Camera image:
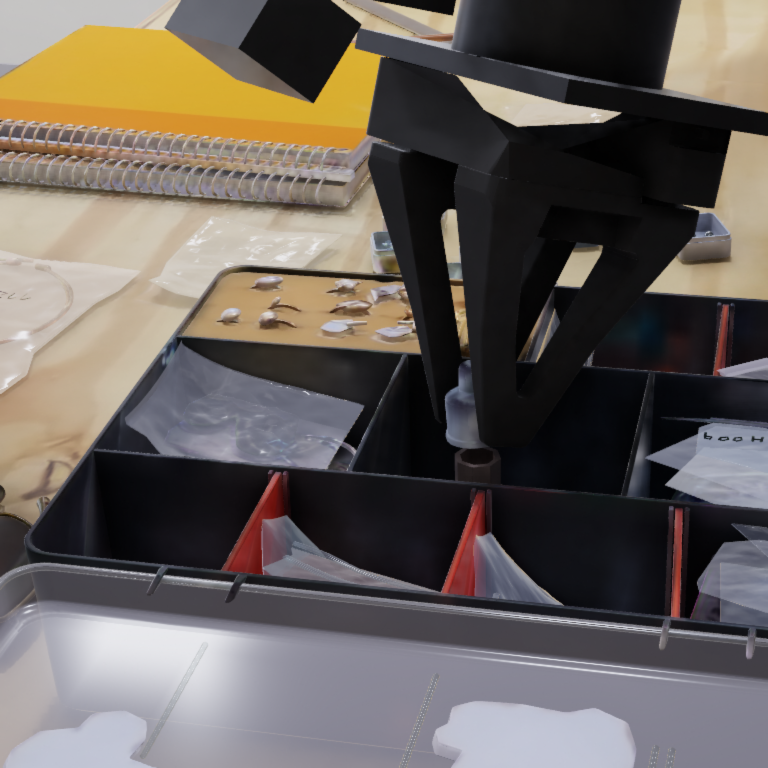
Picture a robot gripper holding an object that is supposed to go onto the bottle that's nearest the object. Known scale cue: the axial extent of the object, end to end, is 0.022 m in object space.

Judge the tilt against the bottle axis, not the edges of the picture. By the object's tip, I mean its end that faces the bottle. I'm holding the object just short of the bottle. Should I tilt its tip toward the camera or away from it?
Away from the camera.
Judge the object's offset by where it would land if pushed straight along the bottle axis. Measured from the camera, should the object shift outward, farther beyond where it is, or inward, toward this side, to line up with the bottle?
Inward
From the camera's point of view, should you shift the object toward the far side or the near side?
The near side
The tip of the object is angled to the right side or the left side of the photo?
It is angled to the right side.
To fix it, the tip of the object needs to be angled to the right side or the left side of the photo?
It needs to be angled to the left side.
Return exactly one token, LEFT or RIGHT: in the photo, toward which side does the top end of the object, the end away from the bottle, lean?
LEFT
